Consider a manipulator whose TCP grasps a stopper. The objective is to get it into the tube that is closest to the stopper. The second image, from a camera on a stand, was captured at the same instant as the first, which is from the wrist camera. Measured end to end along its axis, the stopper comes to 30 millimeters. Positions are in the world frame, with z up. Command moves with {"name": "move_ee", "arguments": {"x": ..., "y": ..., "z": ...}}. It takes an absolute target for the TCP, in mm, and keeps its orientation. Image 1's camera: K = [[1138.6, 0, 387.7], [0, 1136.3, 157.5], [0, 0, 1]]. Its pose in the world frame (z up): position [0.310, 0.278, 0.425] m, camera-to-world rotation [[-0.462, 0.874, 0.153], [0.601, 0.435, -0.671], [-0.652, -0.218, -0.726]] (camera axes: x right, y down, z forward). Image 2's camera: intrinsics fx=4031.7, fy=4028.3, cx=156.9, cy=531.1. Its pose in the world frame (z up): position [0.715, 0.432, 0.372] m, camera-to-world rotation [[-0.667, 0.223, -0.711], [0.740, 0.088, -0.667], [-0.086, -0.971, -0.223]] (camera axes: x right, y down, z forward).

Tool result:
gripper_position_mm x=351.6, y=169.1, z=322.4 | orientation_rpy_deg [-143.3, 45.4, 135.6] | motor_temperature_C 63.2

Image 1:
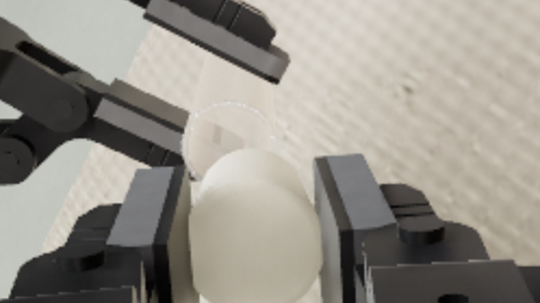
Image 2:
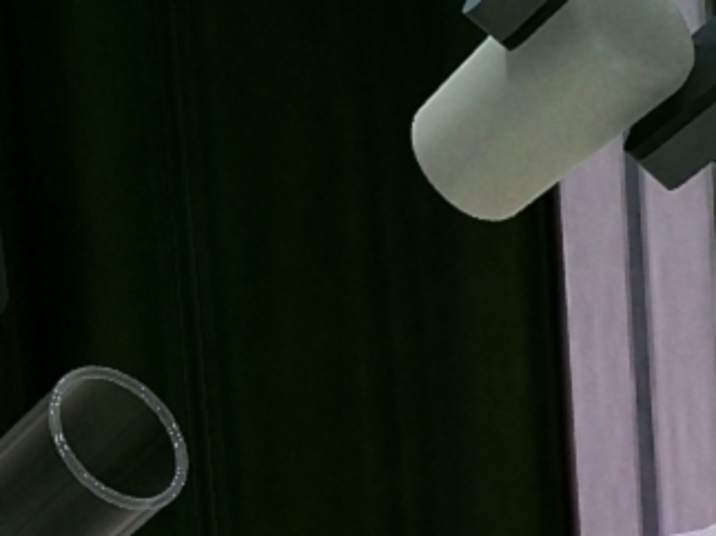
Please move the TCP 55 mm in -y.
{"name": "move_ee", "arguments": {"x": 351.6, "y": 114.1, "z": 322.4}}
